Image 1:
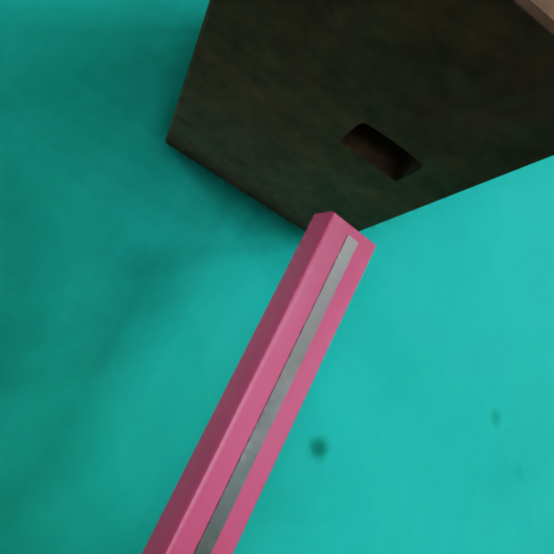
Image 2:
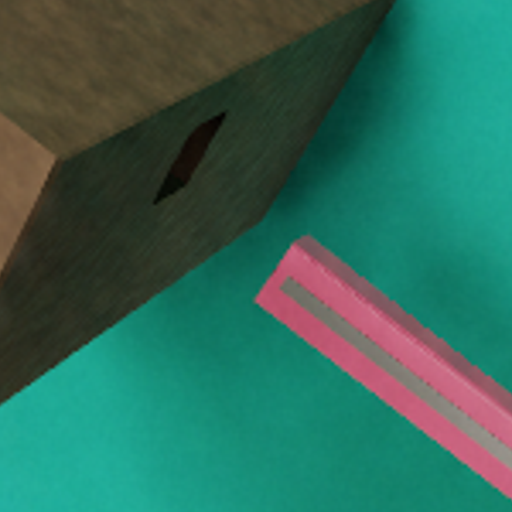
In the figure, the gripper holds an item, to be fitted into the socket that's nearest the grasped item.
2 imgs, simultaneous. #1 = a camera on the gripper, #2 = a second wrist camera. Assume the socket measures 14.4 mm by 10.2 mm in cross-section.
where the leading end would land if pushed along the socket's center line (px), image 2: (165, 176)
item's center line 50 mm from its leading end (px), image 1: (204, 521)
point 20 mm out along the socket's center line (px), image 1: (336, 243)
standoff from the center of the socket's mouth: 19.1 mm
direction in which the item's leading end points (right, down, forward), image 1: [0.44, -0.87, 0.24]
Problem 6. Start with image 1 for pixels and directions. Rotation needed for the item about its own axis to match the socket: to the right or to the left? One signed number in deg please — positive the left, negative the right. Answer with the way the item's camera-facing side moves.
+12.2
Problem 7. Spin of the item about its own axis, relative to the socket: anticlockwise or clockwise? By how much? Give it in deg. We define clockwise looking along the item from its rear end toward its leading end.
clockwise, 12.2°
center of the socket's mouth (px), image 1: (381, 153)
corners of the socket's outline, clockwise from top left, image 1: (338, 141), (363, 120), (426, 165), (396, 181)
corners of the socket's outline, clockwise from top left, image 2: (191, 129), (229, 108), (186, 185), (148, 208)
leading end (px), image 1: (346, 229)
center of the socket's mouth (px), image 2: (189, 158)
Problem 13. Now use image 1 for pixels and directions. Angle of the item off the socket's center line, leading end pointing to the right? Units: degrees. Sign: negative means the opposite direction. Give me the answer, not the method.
-0.3
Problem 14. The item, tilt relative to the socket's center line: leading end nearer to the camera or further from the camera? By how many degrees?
nearer, 0.5°
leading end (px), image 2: (279, 267)
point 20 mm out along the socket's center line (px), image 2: (306, 252)
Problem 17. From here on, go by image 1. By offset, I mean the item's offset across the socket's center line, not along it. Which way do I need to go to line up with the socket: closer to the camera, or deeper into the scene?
Deeper into the scene.
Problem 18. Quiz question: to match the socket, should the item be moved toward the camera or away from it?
Away from it
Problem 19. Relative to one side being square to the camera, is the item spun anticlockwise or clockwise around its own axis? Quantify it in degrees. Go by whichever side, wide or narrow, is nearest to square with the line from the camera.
clockwise, 31.1°
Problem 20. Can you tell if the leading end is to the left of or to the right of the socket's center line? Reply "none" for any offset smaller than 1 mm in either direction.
none
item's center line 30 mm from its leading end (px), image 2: (455, 404)
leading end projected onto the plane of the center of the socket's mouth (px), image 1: (390, 139)
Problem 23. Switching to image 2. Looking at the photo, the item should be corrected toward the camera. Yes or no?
No
